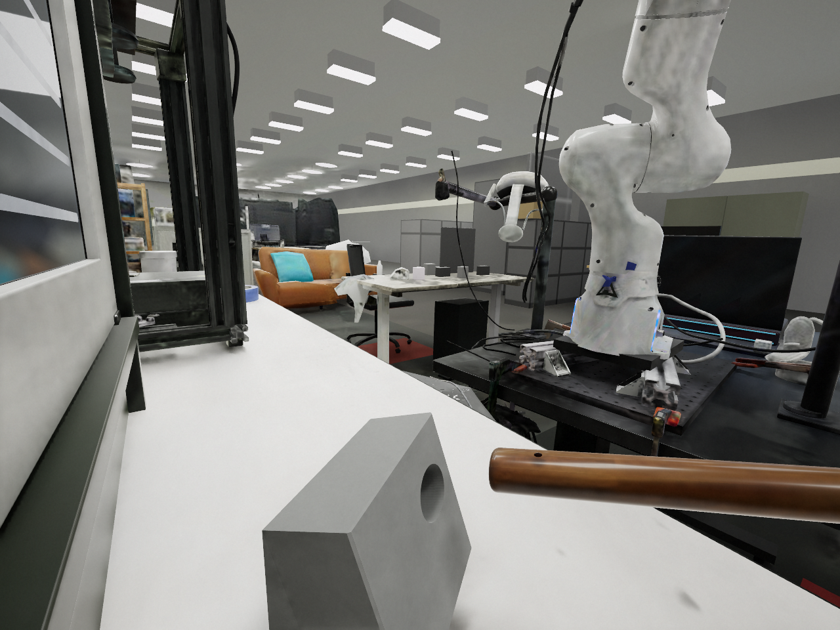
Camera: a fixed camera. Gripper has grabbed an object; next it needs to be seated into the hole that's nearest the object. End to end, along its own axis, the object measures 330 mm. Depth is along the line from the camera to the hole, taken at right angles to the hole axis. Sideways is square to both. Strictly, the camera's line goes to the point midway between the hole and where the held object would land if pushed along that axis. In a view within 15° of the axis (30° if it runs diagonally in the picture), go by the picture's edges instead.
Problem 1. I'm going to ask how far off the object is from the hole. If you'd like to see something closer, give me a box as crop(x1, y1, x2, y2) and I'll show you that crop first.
crop(370, 330, 670, 630)
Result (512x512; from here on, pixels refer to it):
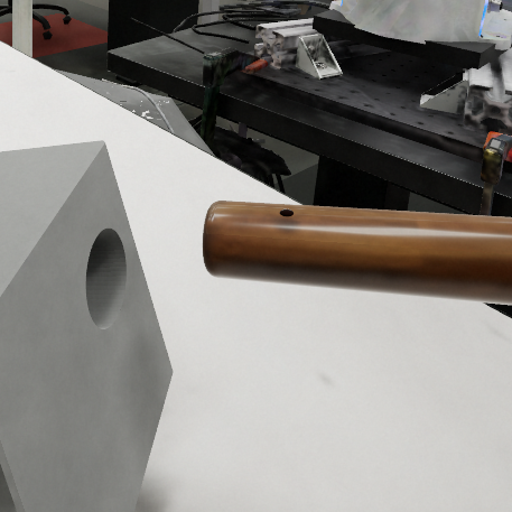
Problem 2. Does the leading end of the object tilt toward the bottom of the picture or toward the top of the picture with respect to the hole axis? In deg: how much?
6° up
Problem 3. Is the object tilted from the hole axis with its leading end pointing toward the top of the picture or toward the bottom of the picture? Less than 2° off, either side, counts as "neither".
Up
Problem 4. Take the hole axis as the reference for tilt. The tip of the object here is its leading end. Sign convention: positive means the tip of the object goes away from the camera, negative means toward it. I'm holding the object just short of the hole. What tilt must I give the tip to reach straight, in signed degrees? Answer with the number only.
4
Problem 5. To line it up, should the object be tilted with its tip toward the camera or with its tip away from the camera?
Tilt it 4° with its tip away from the camera.
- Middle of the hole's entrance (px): [107, 276]
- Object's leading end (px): [206, 236]
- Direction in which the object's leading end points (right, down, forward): [-0.92, 0.08, 0.38]
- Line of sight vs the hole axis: 65°
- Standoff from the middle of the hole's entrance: 2.24 cm
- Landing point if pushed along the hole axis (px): [102, 241]
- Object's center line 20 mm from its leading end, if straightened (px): [313, 232]
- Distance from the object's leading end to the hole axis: 0.70 cm
